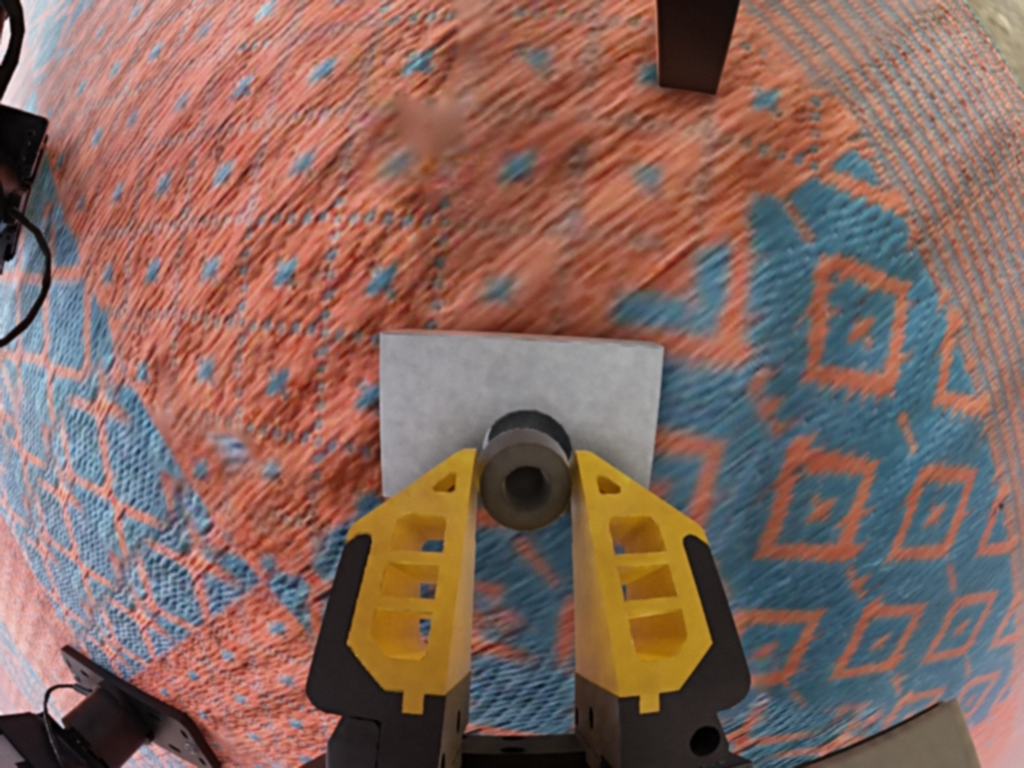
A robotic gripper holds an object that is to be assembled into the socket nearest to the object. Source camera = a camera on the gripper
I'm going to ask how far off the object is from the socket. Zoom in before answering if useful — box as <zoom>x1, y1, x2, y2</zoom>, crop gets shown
<zoom>450, 390, 630, 570</zoom>
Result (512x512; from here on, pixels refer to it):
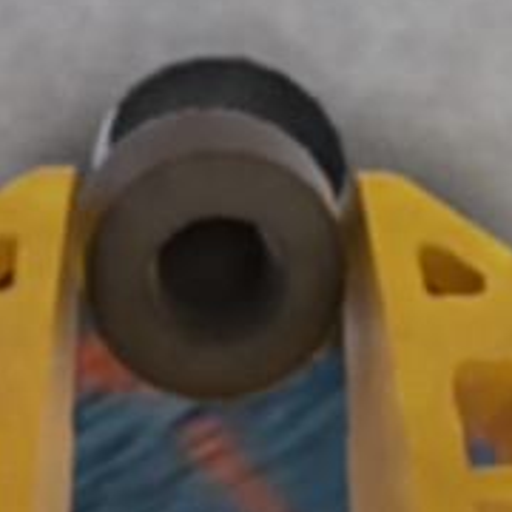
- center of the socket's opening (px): (219, 180)
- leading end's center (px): (204, 236)
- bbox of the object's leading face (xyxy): [71, 107, 336, 358]
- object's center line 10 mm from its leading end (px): (214, 269)
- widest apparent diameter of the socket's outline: 257 px
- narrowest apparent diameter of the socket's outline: 240 px
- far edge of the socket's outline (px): (182, 292)
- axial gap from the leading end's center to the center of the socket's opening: 11 mm
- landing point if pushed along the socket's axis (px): (216, 201)
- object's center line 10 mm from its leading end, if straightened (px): (192, 275)
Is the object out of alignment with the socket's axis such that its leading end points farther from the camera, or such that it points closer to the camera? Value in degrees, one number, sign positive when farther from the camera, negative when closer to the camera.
+6
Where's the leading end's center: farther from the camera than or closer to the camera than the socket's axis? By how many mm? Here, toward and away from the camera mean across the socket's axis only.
2 mm farther
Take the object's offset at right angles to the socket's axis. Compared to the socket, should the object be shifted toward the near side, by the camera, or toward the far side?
Toward the near side, 2 mm.
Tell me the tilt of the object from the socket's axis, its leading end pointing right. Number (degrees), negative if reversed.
-10
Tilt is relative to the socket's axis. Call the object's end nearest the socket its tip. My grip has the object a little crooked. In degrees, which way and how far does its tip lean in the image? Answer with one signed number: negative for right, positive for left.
10°
